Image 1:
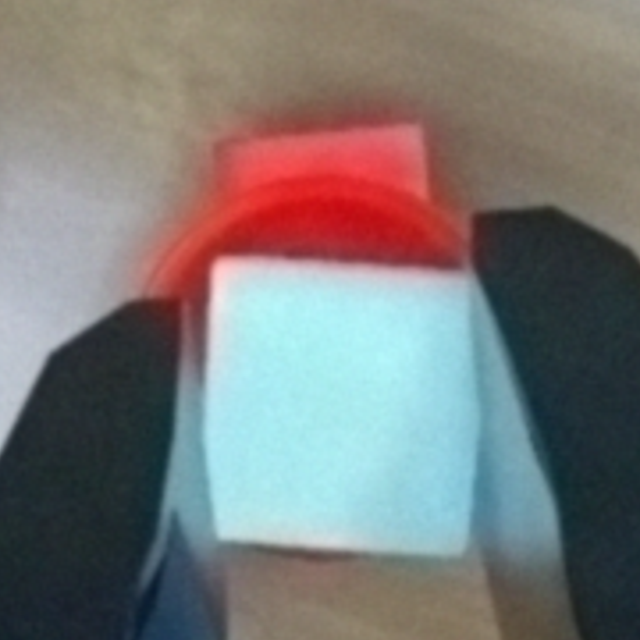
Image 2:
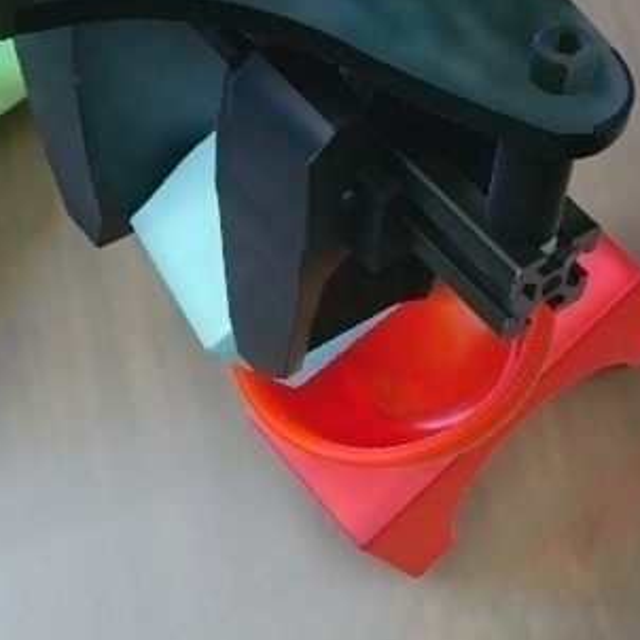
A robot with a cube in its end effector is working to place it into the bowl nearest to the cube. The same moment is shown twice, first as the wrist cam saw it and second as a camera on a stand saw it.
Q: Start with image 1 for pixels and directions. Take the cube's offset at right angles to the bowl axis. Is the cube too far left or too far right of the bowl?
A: right

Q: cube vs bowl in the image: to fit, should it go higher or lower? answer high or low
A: low

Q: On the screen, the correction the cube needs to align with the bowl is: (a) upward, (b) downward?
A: (b) downward

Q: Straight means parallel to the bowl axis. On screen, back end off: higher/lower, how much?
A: Higher, 6.6°
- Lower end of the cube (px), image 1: (343, 378)
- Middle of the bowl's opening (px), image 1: (324, 378)
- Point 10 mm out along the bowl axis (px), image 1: (322, 399)
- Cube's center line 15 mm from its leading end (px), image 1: (343, 398)
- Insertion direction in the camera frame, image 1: [0.08, -0.19, 0.98]
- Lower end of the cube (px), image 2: (323, 267)
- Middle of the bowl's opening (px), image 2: (383, 295)
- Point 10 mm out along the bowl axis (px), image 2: (358, 271)
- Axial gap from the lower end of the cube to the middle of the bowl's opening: 0.0127 m
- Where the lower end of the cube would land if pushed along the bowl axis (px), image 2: (356, 297)
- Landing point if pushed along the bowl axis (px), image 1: (344, 352)
